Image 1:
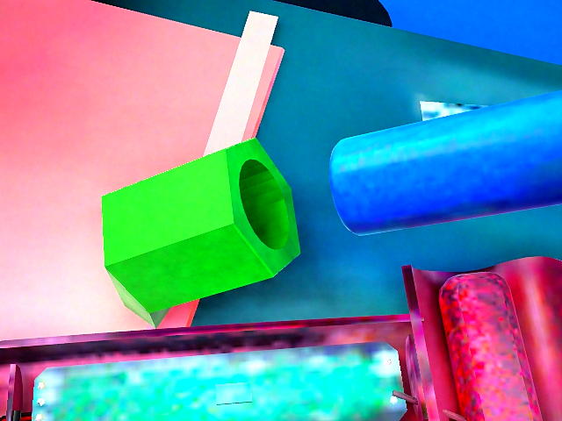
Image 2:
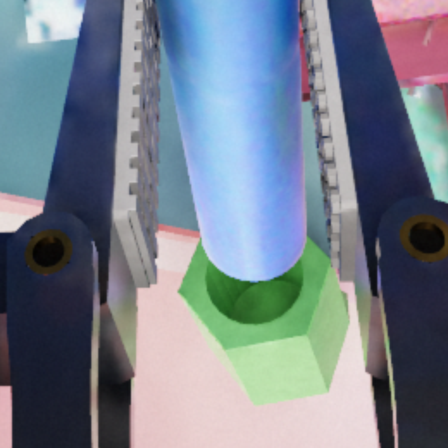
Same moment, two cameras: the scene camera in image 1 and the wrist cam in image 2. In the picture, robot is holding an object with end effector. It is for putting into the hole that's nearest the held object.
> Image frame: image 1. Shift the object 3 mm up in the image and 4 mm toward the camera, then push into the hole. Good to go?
No. That move goes the wrong way. Swing the object's tail end 7° up in the image, pivoting on its leading end. Move the object 3 mm up in the image and 4 mm away from the camera. Then push it straight in.

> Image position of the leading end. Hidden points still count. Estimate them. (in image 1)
(345, 188)

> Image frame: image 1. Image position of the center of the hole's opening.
(265, 204)

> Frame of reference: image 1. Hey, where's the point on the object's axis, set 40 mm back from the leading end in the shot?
(507, 157)

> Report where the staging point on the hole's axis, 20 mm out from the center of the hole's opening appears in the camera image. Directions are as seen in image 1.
(331, 181)

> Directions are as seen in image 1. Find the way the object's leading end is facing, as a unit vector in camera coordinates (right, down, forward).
[-0.88, 0.16, 0.44]

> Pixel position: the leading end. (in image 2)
(253, 236)

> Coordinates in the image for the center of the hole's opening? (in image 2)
(253, 275)

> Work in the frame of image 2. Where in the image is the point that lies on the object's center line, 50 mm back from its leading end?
(239, 111)

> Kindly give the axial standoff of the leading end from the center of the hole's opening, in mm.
25 mm

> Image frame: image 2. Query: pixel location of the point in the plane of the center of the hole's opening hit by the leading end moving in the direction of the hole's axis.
(271, 280)

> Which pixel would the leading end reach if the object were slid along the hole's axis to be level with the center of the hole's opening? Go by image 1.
(262, 216)
